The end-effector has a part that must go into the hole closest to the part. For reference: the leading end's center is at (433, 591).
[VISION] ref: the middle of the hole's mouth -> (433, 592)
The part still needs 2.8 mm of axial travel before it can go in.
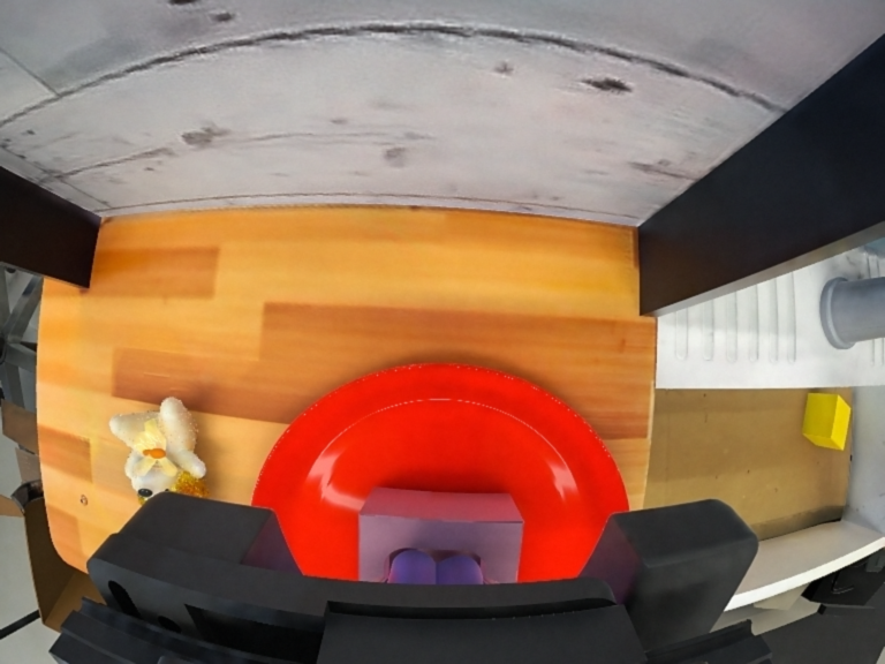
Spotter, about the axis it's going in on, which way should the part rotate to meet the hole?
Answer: Counterclockwise
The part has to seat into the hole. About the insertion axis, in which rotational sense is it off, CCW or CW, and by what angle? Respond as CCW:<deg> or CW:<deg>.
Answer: CW:5
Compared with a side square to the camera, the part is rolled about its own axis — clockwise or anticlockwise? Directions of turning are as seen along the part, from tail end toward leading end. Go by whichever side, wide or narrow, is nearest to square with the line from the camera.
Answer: clockwise
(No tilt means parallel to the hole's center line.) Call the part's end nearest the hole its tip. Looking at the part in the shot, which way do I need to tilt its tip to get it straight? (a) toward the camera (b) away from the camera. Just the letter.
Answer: a
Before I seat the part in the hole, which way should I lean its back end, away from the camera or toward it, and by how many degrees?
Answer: Away from the camera, by 6 degrees.
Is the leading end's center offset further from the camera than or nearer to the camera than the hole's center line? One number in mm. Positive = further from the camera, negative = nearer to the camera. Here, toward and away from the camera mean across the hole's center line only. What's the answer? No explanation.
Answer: -2.1
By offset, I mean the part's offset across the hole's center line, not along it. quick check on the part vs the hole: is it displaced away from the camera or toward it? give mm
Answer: toward the camera, 2.1 mm
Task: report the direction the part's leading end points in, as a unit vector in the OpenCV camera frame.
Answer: [-0.02, 0.17, 0.99]
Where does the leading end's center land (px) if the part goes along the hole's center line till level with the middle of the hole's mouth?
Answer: (433, 587)
